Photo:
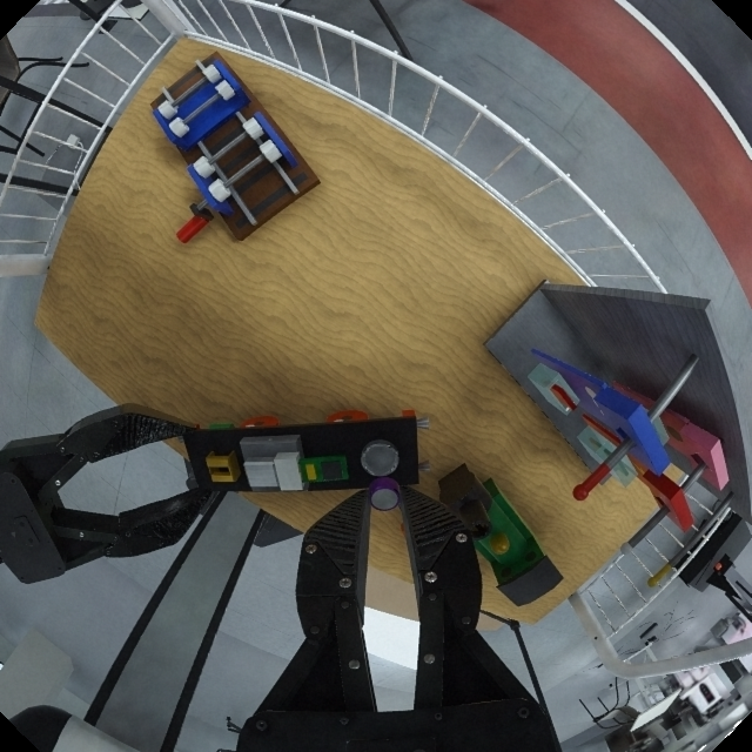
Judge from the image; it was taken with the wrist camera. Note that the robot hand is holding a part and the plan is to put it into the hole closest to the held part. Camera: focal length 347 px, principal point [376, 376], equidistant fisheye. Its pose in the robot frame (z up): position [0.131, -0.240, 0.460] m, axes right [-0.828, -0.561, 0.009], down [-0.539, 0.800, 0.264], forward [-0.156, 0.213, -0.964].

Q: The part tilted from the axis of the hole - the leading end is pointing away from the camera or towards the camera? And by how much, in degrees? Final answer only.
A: 1.4° towards
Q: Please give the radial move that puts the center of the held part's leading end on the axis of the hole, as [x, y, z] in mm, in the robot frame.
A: [7.8, -7.7, 0.0]
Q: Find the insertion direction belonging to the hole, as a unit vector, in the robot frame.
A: [0.00, 0.00, -1.00]
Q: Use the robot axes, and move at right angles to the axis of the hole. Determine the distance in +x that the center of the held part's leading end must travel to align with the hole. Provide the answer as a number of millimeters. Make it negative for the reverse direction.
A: 7.8
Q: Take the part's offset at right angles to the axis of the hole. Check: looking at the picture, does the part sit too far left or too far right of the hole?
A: Too far right
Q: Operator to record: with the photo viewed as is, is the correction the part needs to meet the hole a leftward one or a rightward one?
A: Leftward
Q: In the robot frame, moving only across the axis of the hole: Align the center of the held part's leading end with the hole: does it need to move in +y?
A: No
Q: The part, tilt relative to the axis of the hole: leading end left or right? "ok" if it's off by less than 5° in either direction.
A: ok
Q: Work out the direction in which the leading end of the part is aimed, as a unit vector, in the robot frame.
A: [0.01, -0.02, -1.00]
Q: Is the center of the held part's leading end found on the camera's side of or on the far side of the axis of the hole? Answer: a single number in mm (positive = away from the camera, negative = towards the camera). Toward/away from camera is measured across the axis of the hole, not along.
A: 10.8
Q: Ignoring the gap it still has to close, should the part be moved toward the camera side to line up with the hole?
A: Yes
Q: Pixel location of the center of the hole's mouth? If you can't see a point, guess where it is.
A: [380, 460]
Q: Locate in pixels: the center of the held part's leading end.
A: [384, 489]
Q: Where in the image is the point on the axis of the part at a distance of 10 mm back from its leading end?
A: [384, 499]
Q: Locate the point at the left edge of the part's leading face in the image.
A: [368, 489]
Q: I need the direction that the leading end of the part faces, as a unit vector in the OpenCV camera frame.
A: [-0.01, -0.29, 0.96]
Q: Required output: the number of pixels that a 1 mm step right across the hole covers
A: 1.6
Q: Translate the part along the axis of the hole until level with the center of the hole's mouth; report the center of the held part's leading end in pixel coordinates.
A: [383, 475]
